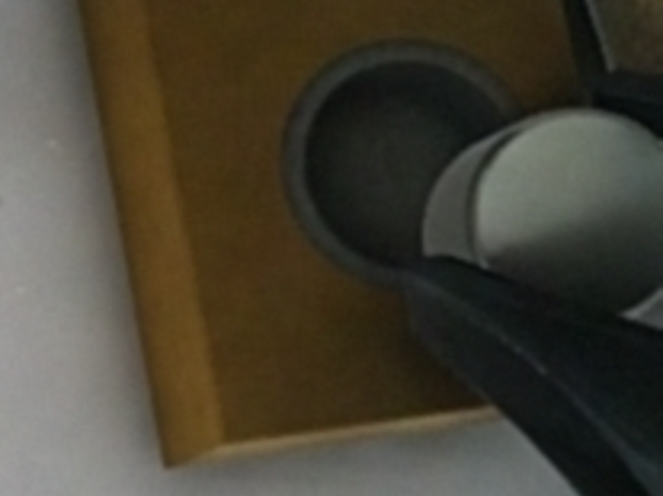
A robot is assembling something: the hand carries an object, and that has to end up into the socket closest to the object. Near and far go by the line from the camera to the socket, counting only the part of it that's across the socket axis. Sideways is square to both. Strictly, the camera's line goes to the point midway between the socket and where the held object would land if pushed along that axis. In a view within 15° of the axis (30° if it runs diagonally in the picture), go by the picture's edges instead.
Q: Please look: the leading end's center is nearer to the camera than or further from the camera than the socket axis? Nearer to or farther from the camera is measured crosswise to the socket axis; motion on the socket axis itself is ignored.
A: further

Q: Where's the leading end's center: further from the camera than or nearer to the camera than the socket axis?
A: further

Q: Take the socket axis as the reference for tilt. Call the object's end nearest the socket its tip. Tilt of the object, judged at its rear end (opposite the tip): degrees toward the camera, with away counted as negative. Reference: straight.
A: 3.3°

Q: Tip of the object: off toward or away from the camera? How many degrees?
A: Away, 3.3°

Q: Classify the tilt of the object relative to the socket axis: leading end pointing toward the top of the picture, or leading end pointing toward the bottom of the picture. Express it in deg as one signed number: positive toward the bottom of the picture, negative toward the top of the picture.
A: -2.1
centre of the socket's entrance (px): [411, 165]
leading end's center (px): [532, 237]
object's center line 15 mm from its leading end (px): [577, 219]
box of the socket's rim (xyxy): [303, 61, 518, 270]
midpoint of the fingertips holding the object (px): [511, 196]
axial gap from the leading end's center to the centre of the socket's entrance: 6.9 mm
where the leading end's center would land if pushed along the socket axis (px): [511, 247]
